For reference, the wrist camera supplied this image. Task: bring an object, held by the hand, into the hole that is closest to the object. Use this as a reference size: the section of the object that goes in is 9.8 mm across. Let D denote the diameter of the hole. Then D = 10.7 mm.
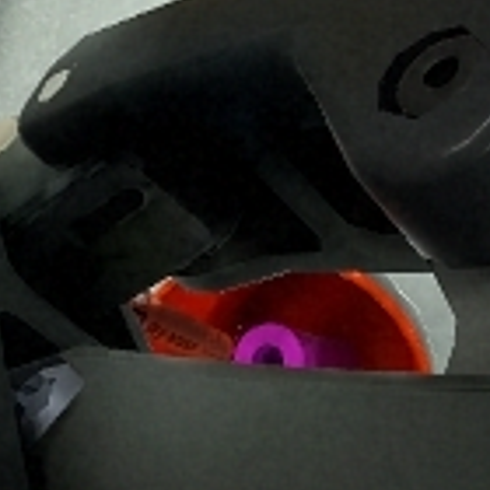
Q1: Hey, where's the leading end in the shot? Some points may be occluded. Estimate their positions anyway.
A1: (218, 350)

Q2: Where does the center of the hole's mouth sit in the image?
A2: (267, 361)

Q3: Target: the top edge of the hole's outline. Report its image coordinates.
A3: (271, 344)

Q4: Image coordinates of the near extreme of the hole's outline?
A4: (282, 365)

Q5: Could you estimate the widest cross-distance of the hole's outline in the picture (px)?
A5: 36 px

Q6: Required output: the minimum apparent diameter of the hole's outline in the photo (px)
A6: 32 px

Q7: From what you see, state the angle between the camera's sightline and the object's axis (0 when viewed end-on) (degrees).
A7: 27°

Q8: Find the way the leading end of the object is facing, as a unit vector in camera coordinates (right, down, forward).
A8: [0.49, 0.47, 0.73]

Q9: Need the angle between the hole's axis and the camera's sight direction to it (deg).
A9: 27°

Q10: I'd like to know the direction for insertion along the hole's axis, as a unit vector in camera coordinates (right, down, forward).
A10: [0.58, 0.39, 0.72]

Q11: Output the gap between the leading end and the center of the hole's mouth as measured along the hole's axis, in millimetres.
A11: 28.0 mm

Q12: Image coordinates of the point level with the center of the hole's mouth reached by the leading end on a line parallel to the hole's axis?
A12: (265, 360)

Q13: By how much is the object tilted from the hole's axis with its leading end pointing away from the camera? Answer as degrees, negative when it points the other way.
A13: 4

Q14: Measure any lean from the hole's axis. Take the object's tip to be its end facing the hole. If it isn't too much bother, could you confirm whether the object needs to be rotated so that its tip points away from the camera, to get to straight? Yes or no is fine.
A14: No

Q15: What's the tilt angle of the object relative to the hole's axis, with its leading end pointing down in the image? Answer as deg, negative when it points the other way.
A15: 5

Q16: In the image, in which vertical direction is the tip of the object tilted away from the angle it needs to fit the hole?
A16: Down
